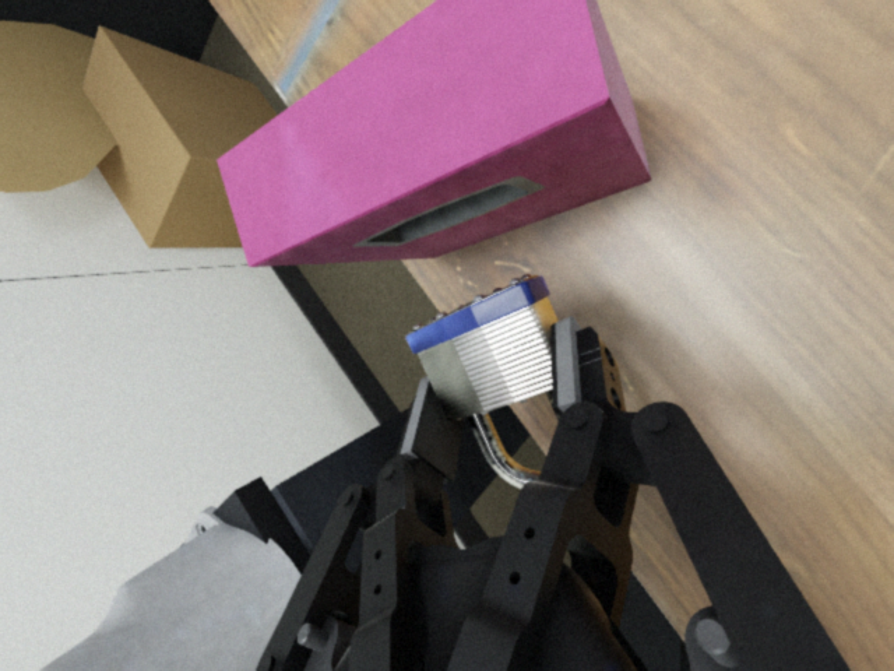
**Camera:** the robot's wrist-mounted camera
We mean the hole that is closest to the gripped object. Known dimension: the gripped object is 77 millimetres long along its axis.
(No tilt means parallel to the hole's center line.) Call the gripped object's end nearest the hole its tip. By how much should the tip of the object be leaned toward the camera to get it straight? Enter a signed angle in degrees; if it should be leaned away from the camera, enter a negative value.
2°
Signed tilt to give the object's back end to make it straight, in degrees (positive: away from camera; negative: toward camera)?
+2°
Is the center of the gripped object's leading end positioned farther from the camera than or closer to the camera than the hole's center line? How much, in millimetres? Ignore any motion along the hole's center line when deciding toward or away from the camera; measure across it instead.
Hard to tell from this view: probably between 1.0 mm closer and 10.0 mm farther. I'd look again from closer, or from another side.
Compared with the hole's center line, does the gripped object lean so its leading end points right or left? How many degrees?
left, 9°
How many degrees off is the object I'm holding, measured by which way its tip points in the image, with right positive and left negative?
-9°
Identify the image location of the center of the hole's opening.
(445, 217)
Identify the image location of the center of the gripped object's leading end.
(468, 300)
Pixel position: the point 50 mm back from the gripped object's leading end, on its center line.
(523, 425)
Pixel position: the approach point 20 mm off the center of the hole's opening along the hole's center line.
(460, 273)
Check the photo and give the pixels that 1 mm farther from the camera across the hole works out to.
0.6
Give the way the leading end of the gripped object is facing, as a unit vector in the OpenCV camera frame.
[-0.41, -0.91, -0.02]
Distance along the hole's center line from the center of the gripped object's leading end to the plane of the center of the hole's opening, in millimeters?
29.9 mm
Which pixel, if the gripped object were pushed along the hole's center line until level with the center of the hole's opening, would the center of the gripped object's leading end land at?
(447, 220)
